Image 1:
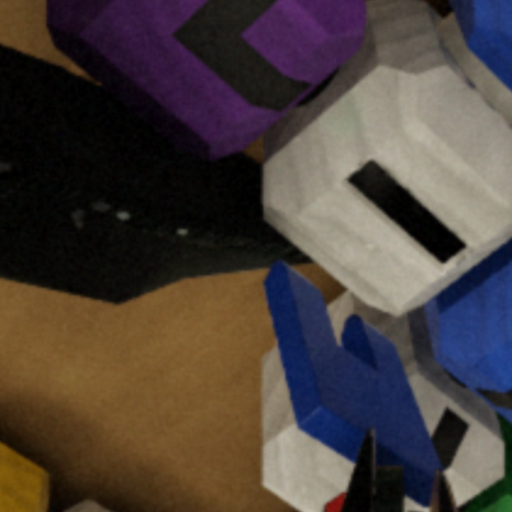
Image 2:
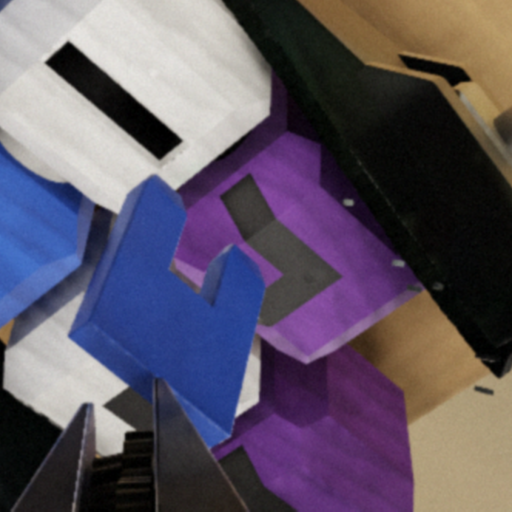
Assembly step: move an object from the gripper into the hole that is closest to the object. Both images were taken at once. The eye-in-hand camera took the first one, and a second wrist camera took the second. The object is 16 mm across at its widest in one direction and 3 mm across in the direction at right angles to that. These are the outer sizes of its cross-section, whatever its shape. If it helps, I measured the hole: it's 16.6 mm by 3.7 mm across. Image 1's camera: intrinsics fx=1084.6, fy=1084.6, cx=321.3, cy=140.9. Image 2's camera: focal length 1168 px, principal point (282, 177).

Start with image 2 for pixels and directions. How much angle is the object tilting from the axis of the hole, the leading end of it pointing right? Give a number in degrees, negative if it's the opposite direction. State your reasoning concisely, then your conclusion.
Leading end at (204, 222)
20 mm back along its center line: (156, 369)
If it were straight, that would be at (189, 366)
The difference has a component of 31.8 px left
At about 12.16 px/mm, that's 31.8 / 12.16 = 2.6 mm
Its tail end leans asin(2.6 / 20) = 7° that way, so its leading end points right
Answer: 7
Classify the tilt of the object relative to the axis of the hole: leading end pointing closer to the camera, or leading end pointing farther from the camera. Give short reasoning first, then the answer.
Leading end at (204, 222)
20 mm back along its center line: (156, 369)
If it were straight, that would be at (189, 366)
The difference has a component of 8.7 px farther from the camera
At about 8.96 px/mm, that's 8.7 / 8.96 = 1.0 mm
Its tail end leans asin(1.0 / 20) = 3° that way, so its leading end points closer to the camera
Answer: Closer
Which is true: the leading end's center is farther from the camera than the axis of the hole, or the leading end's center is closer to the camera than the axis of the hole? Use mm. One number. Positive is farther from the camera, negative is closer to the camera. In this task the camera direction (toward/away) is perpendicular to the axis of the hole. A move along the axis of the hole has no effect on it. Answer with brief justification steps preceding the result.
Image 2: leading end at (204, 222), hole at (115, 105)
Image 1: leading end at (325, 298), hole at (408, 215)
Let g be the gap along the axis, d the offset away from image 2's camera, and s the offset to the right in image 2
s ≈ 10.8 mm
In image 2 it looks 8.9 mm out along the axis: 0.52 g + 0.85 d - 0.07 s = 8.9
In image 1 it looks 6.3 mm out along the axis: 0.57 g - 0.76 d - 0.32 s = 6.3
Solving: g = 17.8 mm, d = 0.5 mm
Answer: 0.5
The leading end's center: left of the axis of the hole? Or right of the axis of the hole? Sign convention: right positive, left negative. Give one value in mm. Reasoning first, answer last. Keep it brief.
Leading end at (204, 222), hole at (115, 105)
Gap along the axis ≈ 17.7 mm
Pushed straight in, it lands at (213, 125)
Its miss has a component of 100.6 px right
Scale that way ≈ 9.29 px/mm
Offset = 100.6 / 9.29 = 10.8 mm
Answer: 10.8
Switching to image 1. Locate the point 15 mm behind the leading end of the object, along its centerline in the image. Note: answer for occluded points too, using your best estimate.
(357, 400)
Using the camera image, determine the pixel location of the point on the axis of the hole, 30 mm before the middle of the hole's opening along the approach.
(448, 399)
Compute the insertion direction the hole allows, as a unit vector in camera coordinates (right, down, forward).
[-0.05, -0.50, 0.87]
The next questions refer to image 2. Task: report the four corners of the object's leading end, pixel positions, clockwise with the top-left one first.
(139, 176), (154, 165), (265, 265), (250, 275)
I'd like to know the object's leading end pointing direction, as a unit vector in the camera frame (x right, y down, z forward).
[0.14, -0.57, 0.81]
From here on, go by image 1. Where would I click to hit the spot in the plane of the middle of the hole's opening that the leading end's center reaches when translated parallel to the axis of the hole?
(316, 200)
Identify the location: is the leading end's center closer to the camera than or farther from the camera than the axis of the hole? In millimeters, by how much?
3.9 mm closer
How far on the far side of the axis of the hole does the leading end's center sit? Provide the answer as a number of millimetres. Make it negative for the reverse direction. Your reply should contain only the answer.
-3.9
